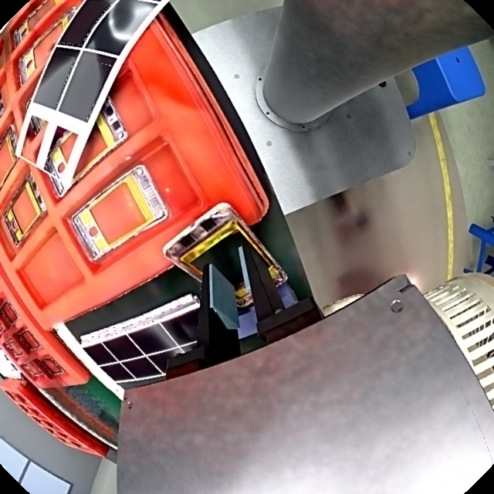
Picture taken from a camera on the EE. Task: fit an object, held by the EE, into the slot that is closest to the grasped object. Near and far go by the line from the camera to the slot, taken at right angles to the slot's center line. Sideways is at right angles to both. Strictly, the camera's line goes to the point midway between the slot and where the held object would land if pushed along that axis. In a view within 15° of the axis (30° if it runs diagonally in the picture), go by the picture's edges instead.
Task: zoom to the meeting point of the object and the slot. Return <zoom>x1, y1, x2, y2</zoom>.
<zoom>160, 160, 370, 370</zoom>
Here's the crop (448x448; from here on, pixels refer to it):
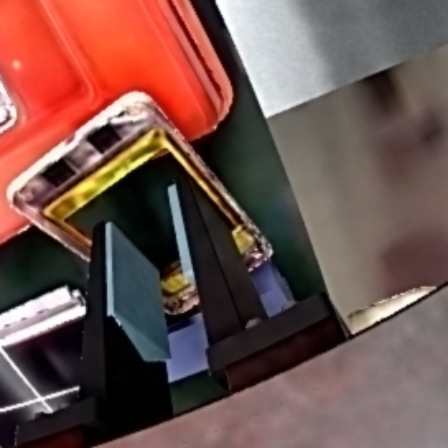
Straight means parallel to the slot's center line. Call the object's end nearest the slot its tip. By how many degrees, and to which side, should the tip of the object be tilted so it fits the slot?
6° to the left
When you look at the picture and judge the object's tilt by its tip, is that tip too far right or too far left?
The tip is too far right.
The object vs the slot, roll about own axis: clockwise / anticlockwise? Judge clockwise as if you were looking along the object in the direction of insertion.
Anticlockwise
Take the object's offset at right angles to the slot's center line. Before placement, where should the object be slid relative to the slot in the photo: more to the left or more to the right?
It should be slid more to the left.
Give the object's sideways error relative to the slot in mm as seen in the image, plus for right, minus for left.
+19.1 mm
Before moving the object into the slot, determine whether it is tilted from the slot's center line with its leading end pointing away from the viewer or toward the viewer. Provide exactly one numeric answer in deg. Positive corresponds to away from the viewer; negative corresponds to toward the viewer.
+2
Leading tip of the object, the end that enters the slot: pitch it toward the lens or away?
Toward the lens
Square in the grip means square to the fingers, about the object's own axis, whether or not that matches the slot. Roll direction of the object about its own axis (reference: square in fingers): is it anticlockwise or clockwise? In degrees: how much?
Anticlockwise, 6 degrees
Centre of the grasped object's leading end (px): (222, 282)
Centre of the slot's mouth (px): (184, 309)
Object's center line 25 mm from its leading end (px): (193, 257)
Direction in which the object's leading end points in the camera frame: [0.48, 0.52, 0.70]
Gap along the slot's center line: 10.0 mm
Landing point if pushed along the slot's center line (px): (231, 293)
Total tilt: 7 degrees
